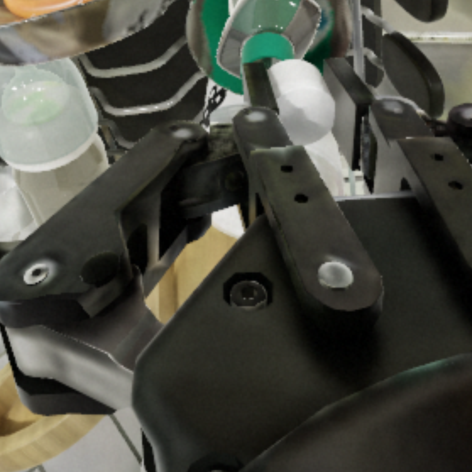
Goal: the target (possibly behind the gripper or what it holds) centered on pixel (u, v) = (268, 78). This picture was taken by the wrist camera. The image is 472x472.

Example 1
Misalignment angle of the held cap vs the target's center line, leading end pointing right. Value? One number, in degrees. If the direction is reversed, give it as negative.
-9
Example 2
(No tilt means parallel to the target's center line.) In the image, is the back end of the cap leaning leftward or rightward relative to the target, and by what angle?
Rightward, 9°
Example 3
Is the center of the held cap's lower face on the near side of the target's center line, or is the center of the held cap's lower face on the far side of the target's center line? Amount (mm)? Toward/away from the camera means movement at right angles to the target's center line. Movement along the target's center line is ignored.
0.1 mm to the near side
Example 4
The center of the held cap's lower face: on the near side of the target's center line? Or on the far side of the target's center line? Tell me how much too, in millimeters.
0.1 mm to the near side
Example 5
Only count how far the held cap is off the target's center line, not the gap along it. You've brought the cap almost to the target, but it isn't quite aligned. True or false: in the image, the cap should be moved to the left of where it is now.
True
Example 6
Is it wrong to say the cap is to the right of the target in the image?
No
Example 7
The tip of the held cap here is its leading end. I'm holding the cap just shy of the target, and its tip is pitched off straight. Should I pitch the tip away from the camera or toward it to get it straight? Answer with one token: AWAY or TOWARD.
TOWARD
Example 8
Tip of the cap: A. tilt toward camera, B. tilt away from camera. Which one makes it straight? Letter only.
A
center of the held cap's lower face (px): [290, 88]
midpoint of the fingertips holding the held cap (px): [291, 91]
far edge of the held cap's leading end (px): [292, 116]
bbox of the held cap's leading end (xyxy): [257, 59, 323, 116]
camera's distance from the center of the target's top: 18.0 cm
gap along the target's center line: 6.5 mm
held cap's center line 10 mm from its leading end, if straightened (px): [291, 107]
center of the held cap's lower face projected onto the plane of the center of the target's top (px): [289, 77]
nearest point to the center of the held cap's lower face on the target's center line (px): [268, 89]
